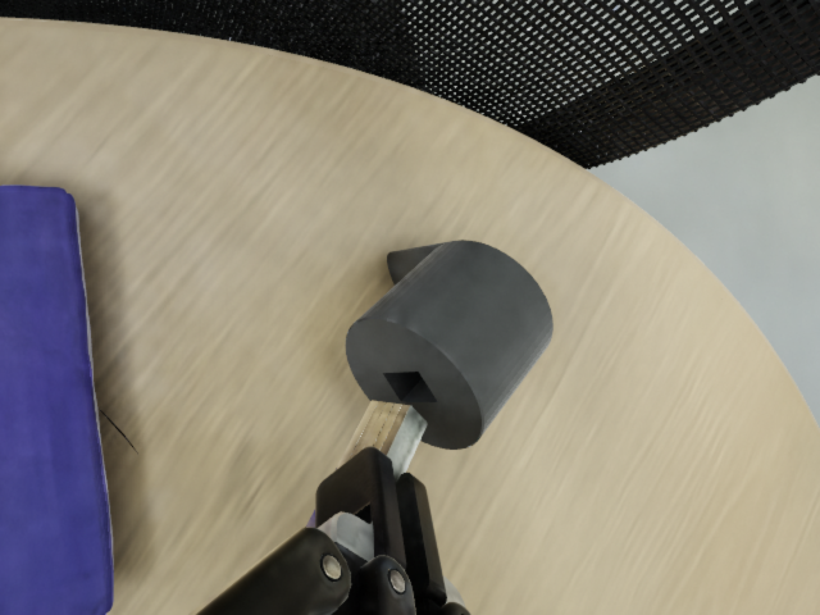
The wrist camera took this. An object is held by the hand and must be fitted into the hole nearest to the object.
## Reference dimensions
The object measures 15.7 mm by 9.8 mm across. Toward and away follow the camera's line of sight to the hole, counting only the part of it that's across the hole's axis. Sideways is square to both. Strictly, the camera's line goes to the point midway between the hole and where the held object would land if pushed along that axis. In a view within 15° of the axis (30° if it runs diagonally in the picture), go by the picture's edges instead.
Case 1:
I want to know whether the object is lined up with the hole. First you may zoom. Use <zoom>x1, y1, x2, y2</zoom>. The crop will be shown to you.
<zoom>330, 320, 480, 470</zoom>
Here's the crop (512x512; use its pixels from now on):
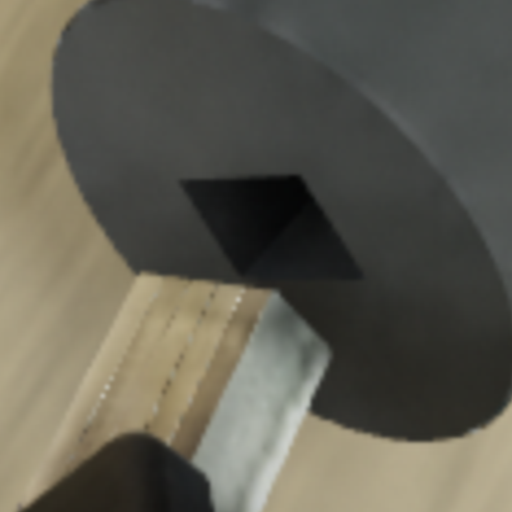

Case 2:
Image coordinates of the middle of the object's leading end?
(236, 309)

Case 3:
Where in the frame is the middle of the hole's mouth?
(269, 228)

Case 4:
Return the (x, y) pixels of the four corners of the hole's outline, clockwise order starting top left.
(176, 180), (303, 174), (367, 279), (239, 277)

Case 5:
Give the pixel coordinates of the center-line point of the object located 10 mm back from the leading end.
(187, 409)

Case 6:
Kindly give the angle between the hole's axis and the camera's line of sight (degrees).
60 deg

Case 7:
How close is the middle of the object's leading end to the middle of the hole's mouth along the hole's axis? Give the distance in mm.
8.3 mm

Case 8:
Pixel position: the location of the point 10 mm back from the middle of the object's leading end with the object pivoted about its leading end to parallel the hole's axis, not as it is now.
(165, 388)

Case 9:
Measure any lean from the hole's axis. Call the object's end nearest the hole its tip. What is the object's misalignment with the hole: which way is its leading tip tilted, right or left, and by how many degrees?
Left, 15 degrees

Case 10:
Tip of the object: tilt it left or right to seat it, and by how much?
Right by 15°

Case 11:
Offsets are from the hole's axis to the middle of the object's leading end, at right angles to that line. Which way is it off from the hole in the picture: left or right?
Right

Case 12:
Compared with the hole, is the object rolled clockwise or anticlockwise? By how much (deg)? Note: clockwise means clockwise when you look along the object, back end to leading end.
clockwise, 11 deg
